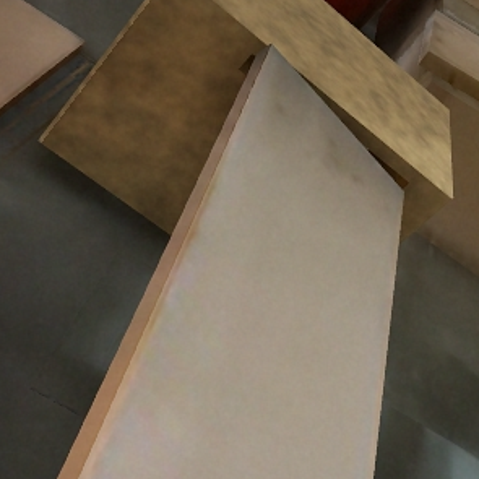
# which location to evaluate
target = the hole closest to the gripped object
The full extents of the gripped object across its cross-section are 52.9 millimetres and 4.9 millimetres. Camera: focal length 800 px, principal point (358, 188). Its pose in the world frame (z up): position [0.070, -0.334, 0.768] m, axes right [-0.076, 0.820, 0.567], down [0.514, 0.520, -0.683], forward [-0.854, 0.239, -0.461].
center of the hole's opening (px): (326, 127)
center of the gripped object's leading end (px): (334, 125)
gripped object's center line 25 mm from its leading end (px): (321, 178)
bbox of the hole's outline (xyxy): [238, 53, 409, 196]
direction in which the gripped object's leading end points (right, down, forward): [0.10, -0.56, 0.82]
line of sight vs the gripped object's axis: 30°
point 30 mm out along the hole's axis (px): (312, 187)
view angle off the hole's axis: 28°
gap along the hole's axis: 2.5 mm
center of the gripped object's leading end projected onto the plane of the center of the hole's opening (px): (335, 120)

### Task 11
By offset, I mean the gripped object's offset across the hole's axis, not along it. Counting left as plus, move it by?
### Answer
1.7 mm

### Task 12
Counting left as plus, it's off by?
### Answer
-1.7 mm

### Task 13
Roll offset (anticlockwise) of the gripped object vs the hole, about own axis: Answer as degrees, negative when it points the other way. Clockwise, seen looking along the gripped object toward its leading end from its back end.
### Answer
-9

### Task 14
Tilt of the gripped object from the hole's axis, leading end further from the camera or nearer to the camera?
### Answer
nearer

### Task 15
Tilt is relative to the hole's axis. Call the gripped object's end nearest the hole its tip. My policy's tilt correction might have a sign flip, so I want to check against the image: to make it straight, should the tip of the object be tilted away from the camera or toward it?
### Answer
The tip should be tilted away from the camera.

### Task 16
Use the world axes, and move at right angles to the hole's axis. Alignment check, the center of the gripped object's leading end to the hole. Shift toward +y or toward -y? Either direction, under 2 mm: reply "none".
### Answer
none

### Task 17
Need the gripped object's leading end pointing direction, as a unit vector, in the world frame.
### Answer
[-1.00, -0.01, 0.05]

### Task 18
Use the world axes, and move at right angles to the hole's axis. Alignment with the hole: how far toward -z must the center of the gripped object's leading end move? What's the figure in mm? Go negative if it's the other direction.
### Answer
3.1

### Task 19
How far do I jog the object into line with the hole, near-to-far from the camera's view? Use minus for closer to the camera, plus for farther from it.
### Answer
+2.6 mm

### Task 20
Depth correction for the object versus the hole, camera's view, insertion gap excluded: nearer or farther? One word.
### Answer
farther

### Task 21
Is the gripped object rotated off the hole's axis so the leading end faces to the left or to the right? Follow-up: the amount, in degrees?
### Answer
1° right

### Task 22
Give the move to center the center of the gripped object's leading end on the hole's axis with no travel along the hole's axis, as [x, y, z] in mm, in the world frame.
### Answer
[0.0, -0.6, -3.1]
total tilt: 3°
